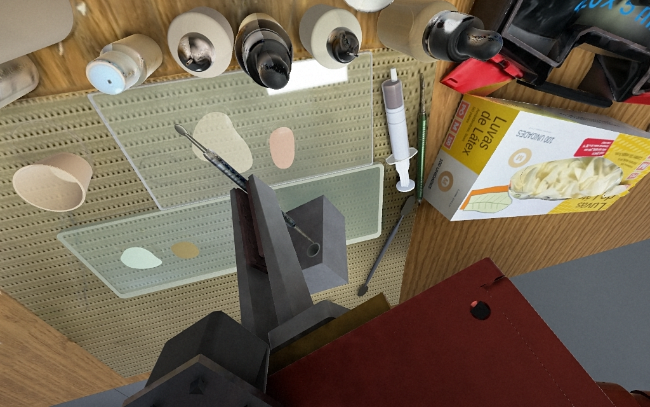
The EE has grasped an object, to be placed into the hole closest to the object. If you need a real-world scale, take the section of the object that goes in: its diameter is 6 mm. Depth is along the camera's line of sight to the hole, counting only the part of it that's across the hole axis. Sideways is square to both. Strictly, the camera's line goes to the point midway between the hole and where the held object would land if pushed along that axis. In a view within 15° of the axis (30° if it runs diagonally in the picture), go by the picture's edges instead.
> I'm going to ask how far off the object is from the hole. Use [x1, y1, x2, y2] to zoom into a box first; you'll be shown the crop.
[270, 200, 370, 300]
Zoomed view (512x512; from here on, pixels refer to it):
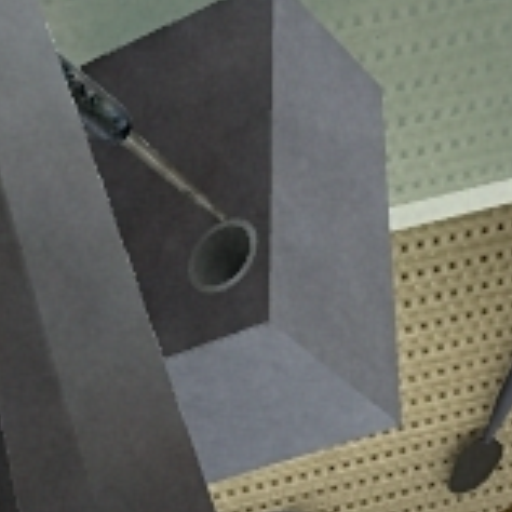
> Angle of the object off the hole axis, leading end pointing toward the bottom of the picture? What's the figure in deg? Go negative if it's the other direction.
0
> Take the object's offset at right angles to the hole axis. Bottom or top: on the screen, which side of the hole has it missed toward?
top
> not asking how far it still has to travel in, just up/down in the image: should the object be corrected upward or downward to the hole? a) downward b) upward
a
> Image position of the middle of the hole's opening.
(222, 255)
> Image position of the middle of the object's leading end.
(224, 219)
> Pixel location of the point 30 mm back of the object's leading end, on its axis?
(96, 110)
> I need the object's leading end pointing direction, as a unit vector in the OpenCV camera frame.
[0.56, 0.58, 0.59]
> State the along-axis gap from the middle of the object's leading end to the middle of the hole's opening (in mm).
6 mm
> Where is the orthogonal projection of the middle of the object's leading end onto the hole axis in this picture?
(200, 237)
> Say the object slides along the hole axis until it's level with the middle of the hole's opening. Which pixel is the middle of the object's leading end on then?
(246, 236)
